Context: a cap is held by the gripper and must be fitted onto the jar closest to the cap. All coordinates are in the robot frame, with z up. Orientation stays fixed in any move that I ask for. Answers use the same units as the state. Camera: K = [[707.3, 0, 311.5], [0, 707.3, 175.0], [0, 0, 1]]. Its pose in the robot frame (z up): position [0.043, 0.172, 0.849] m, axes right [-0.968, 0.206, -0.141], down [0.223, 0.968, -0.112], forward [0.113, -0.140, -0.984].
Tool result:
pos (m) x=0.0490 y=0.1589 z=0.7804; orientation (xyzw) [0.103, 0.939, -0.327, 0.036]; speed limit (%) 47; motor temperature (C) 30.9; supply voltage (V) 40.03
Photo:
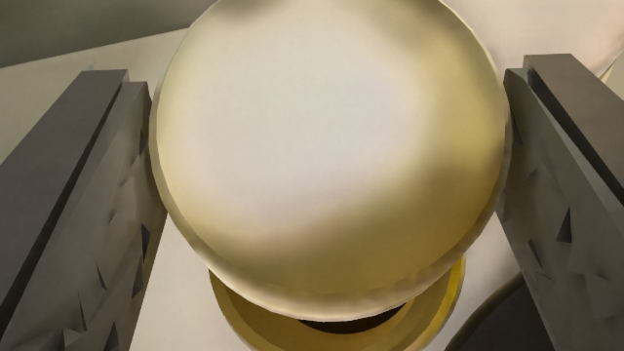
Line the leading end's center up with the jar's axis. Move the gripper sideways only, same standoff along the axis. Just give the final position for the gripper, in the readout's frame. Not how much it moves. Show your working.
Now at x=0.0490 y=0.1589 z=0.7804
Move by x=0.0035 y=0.0081 z=0.0000
x: 0.0490 + 0.0035 = 0.0525
y: 0.1589 + 0.0081 = 0.1670
z: 0.7804 + 0.0000 = 0.7804
=> x=0.0525 y=0.1670 z=0.7804
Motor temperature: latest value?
30.9 C
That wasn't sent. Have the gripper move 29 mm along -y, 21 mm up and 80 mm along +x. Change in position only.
x=0.0800 y=-0.0290 z=0.0210
